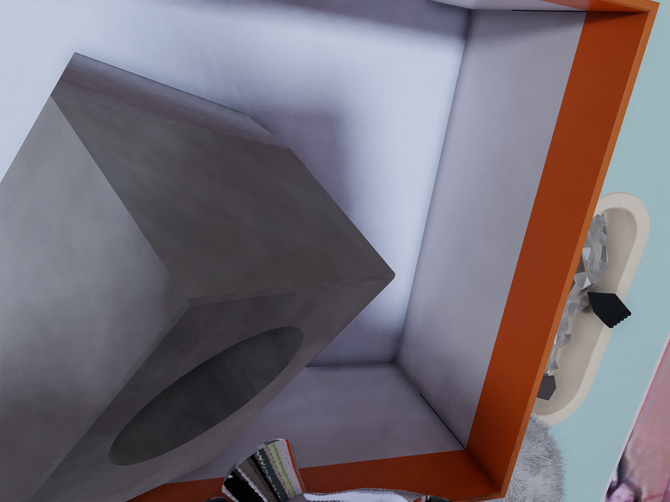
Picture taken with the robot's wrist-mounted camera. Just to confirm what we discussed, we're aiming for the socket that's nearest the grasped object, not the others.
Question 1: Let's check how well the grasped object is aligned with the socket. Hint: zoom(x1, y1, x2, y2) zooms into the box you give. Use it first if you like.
zoom(50, 182, 370, 502)
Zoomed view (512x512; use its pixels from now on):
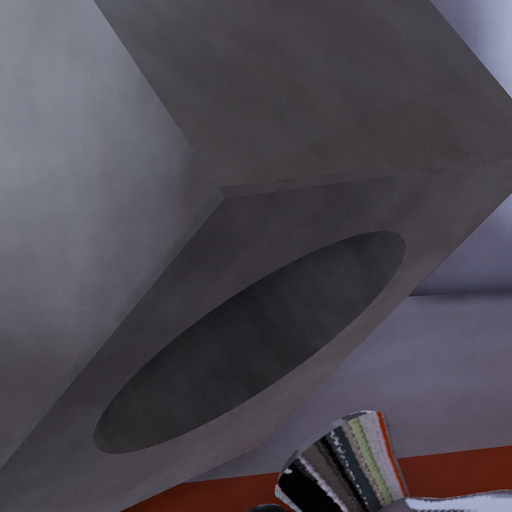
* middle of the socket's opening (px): (262, 343)
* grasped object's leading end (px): (327, 447)
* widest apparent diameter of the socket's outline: 372 px
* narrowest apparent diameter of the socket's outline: 95 px
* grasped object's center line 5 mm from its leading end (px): (354, 489)
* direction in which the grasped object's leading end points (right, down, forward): [-0.59, -0.65, 0.48]
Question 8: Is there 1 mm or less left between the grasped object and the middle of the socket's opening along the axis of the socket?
no
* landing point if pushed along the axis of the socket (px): (263, 348)
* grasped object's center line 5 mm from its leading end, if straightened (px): (355, 490)
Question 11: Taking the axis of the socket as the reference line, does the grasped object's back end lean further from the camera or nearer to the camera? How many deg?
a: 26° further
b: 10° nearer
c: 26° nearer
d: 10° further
b
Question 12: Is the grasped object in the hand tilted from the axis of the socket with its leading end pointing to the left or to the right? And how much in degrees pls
0°
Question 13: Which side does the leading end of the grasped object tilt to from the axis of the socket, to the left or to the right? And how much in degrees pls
0°
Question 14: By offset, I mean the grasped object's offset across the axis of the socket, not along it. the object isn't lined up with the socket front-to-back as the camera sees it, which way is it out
back, away from the camera
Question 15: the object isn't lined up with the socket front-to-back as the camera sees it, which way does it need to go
forward, toward the camera
